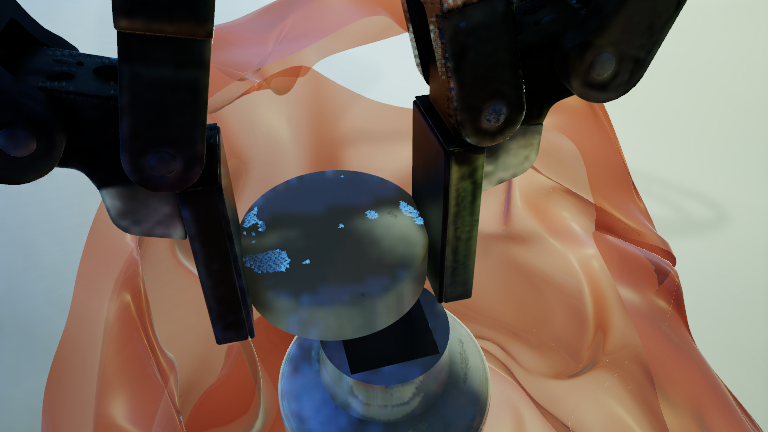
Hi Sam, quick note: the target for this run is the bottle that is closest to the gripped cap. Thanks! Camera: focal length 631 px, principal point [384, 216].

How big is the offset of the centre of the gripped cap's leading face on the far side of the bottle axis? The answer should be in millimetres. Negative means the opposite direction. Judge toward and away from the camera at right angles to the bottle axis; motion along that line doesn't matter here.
+2.6
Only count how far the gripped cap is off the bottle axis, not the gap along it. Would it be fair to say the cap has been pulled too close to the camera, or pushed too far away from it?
pushed
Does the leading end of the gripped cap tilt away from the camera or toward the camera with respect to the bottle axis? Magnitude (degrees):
toward, 2.1°
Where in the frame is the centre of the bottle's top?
[384, 326]
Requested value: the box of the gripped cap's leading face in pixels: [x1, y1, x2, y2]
[244, 205, 427, 340]
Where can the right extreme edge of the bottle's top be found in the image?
[449, 322]
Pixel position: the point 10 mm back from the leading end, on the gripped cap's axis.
[333, 232]
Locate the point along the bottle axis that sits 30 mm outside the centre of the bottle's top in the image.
[383, 240]
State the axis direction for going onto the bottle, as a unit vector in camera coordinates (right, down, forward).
[0.00, 0.71, 0.71]
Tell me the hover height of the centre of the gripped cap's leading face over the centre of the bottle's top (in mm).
19.9 mm
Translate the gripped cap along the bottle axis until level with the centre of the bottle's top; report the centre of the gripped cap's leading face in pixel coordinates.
[341, 319]
